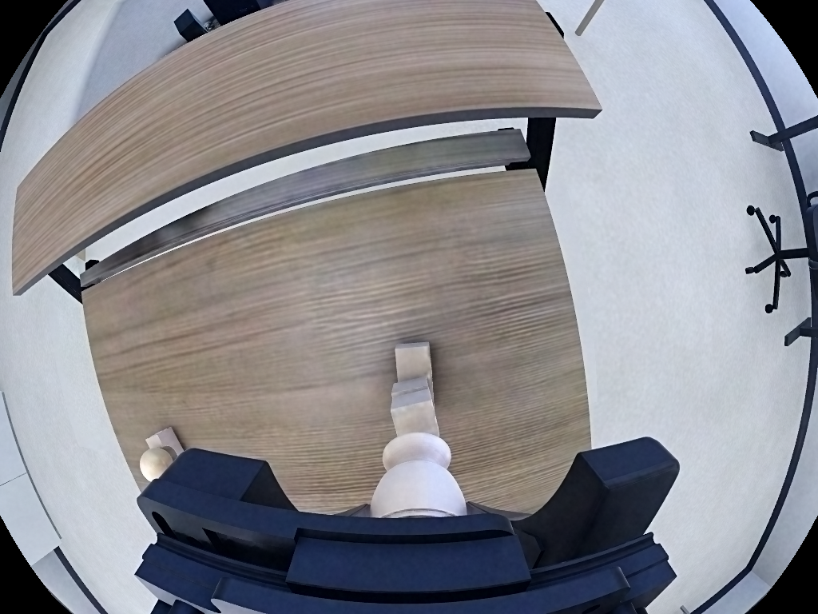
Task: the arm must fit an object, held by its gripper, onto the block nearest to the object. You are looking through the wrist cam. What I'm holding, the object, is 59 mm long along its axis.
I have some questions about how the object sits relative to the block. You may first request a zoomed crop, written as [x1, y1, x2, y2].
[330, 380, 510, 560]
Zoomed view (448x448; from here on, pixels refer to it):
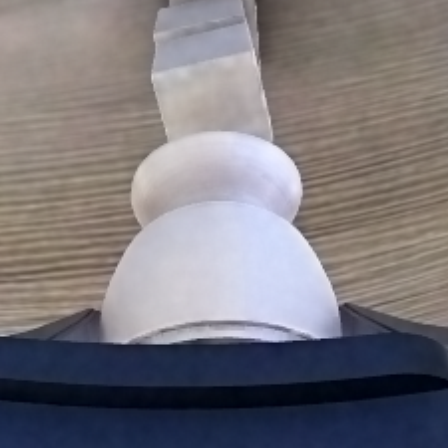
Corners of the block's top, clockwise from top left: (148, 75), (252, 51), (275, 144), (175, 167)
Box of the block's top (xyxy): [148, 51, 275, 167]
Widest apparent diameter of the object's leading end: 169 px
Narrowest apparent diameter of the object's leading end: 117 px
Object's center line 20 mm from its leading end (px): (218, 252)
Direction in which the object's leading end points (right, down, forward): [0.00, -0.29, 0.96]
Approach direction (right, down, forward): [0.00, -0.03, 1.00]
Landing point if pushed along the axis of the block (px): (213, 134)
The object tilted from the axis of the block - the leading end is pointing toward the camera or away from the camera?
Toward
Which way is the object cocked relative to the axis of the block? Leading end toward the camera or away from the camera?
Toward
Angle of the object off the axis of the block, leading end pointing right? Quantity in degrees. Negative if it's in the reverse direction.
1
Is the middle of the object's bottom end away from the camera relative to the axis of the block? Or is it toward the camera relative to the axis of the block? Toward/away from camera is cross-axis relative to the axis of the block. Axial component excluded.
Away
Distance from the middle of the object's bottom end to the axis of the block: 7.4 mm
